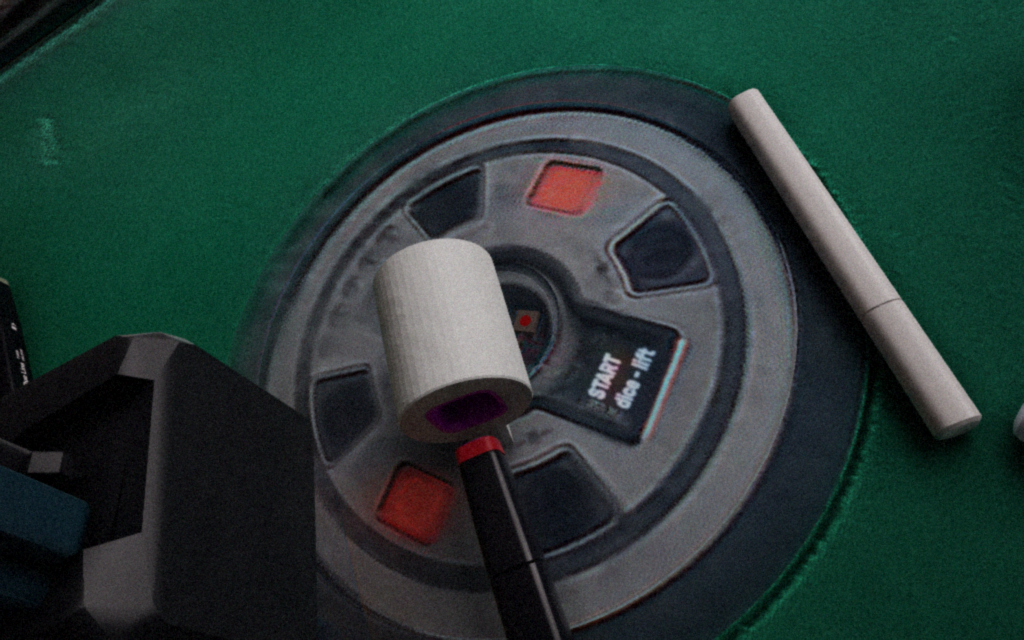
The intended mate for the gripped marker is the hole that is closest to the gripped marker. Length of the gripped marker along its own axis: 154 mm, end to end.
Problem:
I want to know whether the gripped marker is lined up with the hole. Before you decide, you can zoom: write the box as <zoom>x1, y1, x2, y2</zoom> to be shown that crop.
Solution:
<zoom>310, 330, 600, 620</zoom>
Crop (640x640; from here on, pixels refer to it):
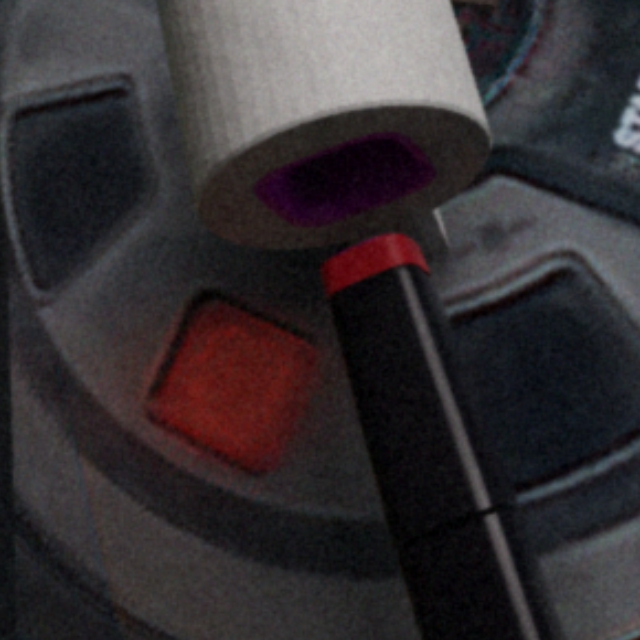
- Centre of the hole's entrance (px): (347, 181)

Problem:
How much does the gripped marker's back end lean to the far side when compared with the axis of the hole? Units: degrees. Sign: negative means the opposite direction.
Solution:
4

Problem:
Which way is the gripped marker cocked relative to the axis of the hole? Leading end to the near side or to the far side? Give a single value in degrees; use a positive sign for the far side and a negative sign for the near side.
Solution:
-4
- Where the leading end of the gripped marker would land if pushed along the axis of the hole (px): (357, 207)

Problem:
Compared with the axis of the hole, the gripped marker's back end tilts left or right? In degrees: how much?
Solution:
Right, 4°

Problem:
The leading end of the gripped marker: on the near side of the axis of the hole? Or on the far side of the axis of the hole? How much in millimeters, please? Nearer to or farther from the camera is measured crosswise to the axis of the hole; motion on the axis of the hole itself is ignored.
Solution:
Far side, 8.5 mm

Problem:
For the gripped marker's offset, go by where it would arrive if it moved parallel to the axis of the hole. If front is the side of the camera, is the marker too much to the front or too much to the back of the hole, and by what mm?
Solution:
Too much to the back, 8.5 mm.
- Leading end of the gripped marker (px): (368, 253)
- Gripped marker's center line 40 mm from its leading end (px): (467, 557)
